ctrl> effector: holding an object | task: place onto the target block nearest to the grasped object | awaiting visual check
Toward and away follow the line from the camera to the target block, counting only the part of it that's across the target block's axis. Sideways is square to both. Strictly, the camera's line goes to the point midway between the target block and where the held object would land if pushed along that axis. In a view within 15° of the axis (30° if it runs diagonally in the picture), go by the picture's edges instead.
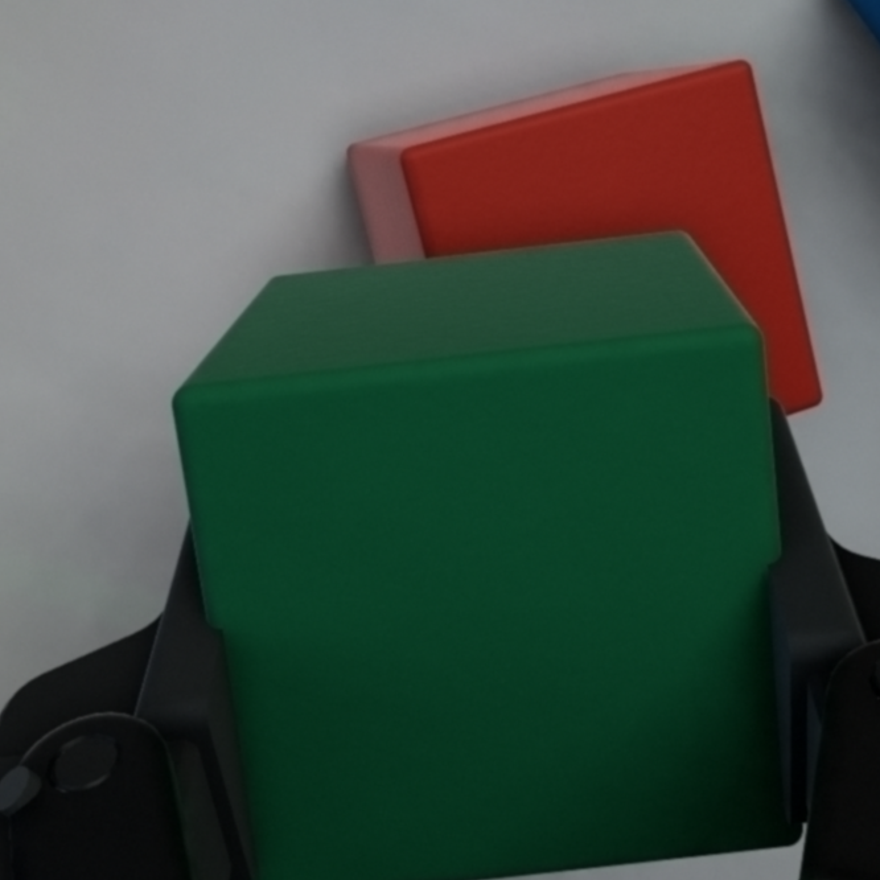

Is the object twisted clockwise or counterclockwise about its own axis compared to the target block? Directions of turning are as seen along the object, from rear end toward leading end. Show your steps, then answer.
Across its leading end, its midline runs from [296, 470] to [706, 424]
Matched to the target block, that would run from [301, 494] to [702, 399]
So it's rolled about 7° clockwise
Answer: Clockwise
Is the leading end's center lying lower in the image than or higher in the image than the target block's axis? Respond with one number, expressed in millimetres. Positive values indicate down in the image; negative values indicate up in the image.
25.6
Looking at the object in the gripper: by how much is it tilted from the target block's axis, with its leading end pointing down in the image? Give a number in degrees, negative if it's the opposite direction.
-12
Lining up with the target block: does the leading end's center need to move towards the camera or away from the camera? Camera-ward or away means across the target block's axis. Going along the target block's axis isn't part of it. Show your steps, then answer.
Leading end at [501, 447], target block at [626, 284]
Gap along the axis ≈ 11.9 mm
Pushed straight on, it lands at [477, 427]
Its miss has a component of 63.0 px towards the camera
Scale that way ≈ 7.24 px/mm
Offset = 63.0 / 7.24 = 8.7 mm
Answer: Away
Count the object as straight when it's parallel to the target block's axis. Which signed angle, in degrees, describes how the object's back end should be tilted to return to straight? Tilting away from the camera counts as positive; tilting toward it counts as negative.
+10°
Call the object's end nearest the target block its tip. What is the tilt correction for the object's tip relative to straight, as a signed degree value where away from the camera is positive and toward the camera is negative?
-10°
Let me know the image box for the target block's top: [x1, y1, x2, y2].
[398, 55, 830, 518]
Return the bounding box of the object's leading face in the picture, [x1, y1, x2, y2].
[266, 227, 723, 655]
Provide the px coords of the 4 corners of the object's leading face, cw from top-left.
[266, 274], [688, 227], [723, 610], [323, 655]
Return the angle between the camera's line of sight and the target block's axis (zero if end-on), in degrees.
21
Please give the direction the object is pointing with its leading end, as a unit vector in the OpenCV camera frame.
[-0.02, -0.19, 0.98]
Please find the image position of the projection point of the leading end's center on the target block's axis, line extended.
[658, 294]
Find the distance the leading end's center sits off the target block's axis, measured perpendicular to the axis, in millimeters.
27.0
